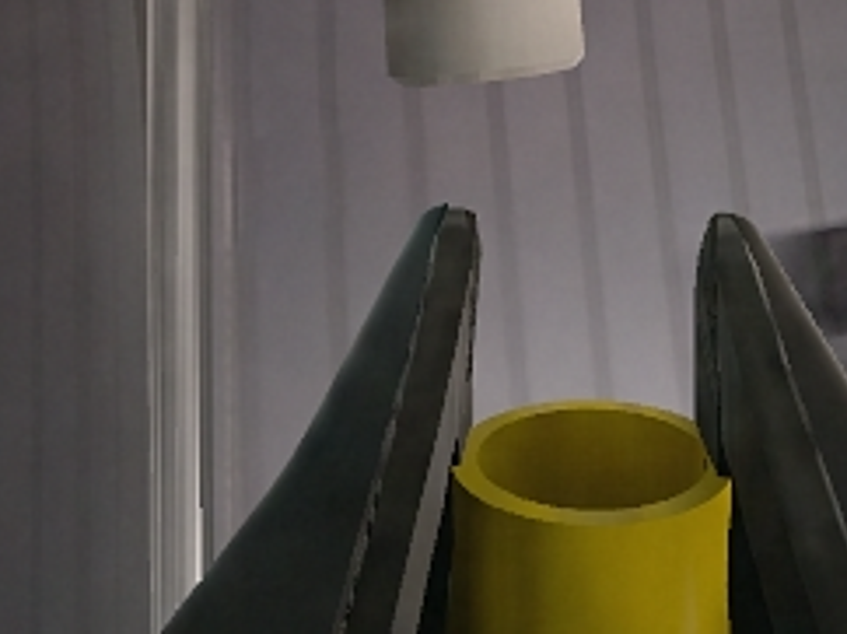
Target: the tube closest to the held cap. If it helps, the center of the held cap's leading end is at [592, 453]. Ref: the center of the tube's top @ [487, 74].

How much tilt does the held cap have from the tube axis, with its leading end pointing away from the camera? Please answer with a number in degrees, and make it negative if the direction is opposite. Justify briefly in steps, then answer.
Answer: Leading end at [592, 453]
10 mm back along its center line: [592, 582]
If it were straight, that would be at [604, 579]
The difference has a component of 2.4 px closer to the camera
At about 6.92 px/mm, that's 2.4 / 6.92 = 0.3 mm
Its rear end leans asin(0.3 / 10) = 2° that way, so its leading end points farther from the camera
So: 2
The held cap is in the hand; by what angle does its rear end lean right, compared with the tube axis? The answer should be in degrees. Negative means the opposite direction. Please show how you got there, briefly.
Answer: Leading end at [592, 453]
10 mm back along its center line: [592, 582]
If it were straight, that would be at [604, 579]
The difference has a component of 11.6 px left
At about 11.23 px/mm, that's 11.6 / 11.23 = 1.0 mm
Its rear end leans asin(1.0 / 10) = 6° that way, so its leading end points right
So: -6
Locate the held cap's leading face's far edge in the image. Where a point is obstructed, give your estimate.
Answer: [582, 399]
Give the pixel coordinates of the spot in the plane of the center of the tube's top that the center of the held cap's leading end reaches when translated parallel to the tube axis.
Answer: [554, 67]
